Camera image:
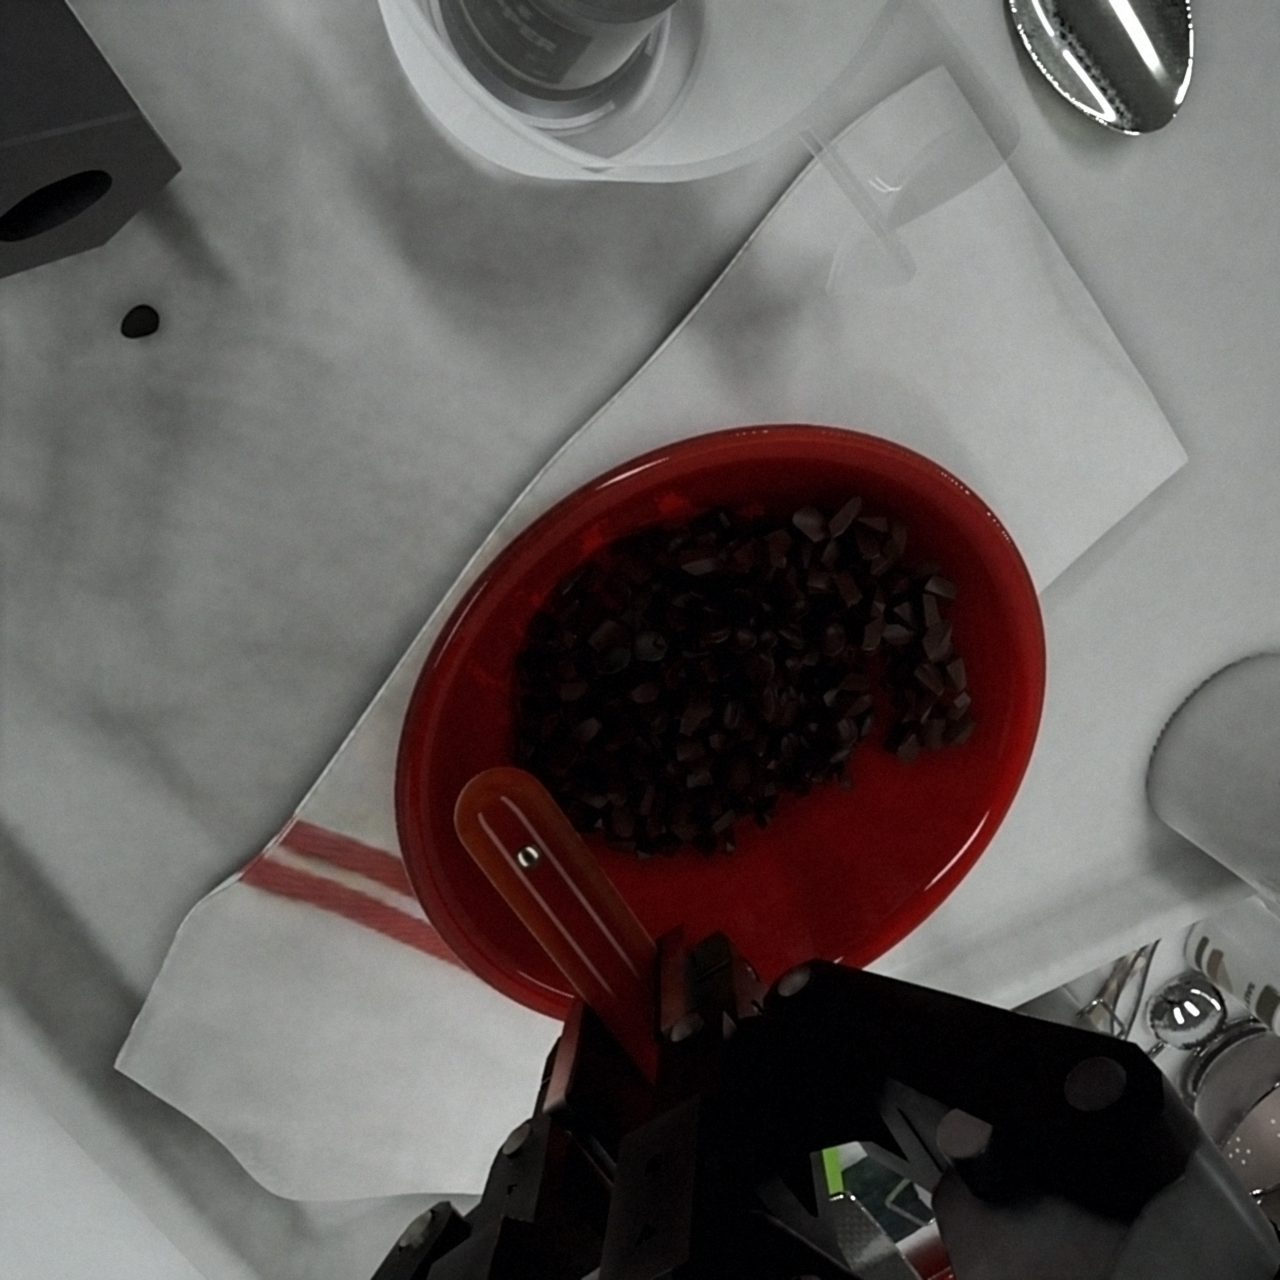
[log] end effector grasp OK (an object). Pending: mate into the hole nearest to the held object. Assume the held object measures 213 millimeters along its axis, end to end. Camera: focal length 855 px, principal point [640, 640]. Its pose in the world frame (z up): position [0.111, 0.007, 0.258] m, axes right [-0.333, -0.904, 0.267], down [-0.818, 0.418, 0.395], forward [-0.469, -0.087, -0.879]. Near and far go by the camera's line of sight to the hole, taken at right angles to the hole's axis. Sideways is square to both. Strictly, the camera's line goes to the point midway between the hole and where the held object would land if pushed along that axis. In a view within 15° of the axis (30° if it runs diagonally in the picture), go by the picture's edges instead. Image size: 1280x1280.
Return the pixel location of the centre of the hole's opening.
[53, 206]
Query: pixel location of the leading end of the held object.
[475, 777]
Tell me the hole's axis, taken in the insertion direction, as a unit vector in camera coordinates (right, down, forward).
[-0.52, -0.81, -0.28]
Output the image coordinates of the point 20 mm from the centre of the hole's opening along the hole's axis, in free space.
[145, 330]
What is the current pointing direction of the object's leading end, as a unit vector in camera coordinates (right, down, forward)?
[-0.58, -0.81, -0.09]
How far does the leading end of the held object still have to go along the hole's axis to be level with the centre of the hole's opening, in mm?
109 mm
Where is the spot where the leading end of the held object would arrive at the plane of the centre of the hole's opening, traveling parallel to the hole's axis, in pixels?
[50, 207]
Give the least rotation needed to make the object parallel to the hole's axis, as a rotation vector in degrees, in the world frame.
[1, -11, -3]
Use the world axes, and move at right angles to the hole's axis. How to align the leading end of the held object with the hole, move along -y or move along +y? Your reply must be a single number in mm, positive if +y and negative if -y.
0
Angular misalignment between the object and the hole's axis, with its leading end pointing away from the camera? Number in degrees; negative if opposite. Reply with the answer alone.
11
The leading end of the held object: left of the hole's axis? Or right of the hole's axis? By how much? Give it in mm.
0 mm
